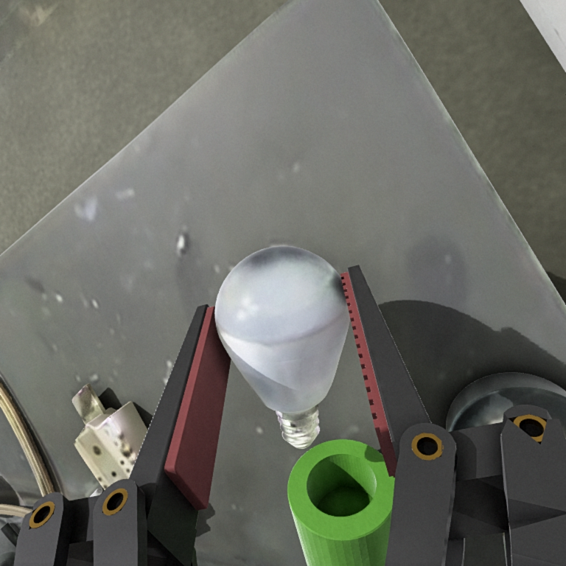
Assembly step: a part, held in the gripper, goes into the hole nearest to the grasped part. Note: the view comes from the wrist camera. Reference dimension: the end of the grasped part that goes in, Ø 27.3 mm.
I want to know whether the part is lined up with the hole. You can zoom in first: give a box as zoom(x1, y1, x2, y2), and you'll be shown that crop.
zoom(140, 216, 490, 566)
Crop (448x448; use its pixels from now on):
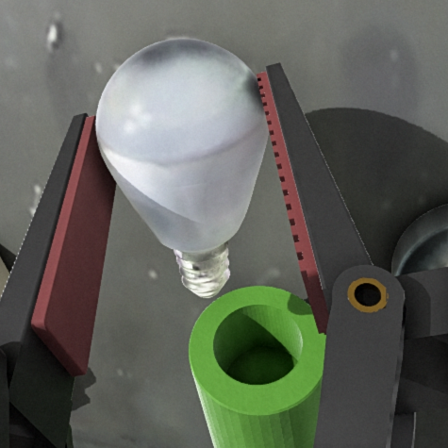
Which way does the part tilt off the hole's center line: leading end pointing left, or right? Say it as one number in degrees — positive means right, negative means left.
-3
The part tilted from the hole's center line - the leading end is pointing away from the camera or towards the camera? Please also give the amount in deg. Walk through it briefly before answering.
If it were straight, the part would be seen about 42° from end-on
It's seen about 54° from end-on
Its rear end leans 54 - 42 = 12° away from the camera, so its leading end points towards the camera
=> 12 deg towards
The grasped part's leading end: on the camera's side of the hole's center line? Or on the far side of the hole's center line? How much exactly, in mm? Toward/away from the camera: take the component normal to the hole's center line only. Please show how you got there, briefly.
Leading end at (208, 293), hole at (256, 341)
Gap along the axis ≈ 25.2 mm
Pushed straight in, it lands at (220, 341)
Its miss has a component of 8.2 px away from the camera
Scale that way ≈ 2.52 px/mm
Offset = 8.2 / 2.52 = 3.3 mm
=> 3.3 mm to the far side
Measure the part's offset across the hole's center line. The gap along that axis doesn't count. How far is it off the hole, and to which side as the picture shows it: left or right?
12.9 mm to the left
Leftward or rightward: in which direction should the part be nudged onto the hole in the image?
Rightward
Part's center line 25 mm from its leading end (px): (198, 227)
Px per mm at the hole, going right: 2.8
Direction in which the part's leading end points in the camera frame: [0.15, 0.96, 0.24]
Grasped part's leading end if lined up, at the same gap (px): (247, 292)
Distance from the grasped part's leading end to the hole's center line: 13.3 mm
